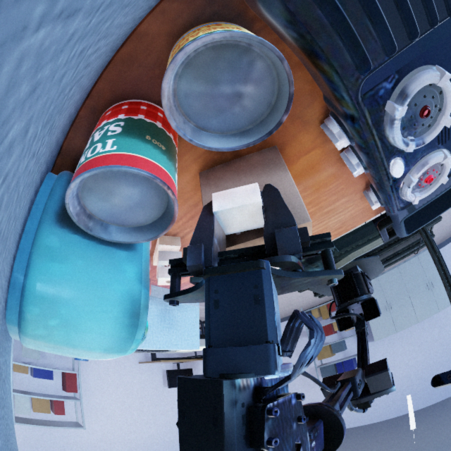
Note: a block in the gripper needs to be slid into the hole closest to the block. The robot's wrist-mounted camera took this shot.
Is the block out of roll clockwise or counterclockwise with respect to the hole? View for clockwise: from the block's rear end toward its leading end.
clockwise

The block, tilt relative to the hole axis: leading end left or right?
left

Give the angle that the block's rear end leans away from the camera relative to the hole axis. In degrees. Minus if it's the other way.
0
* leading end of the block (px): (245, 221)
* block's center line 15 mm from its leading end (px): (240, 209)
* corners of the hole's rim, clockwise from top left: (232, 216), (272, 203), (278, 221), (236, 235)
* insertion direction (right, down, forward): [0.33, 0.49, 0.81]
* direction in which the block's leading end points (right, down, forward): [0.28, 0.52, 0.81]
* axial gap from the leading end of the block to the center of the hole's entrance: 2.1 mm
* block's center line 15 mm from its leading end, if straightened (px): (239, 210)
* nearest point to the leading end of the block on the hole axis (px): (254, 217)
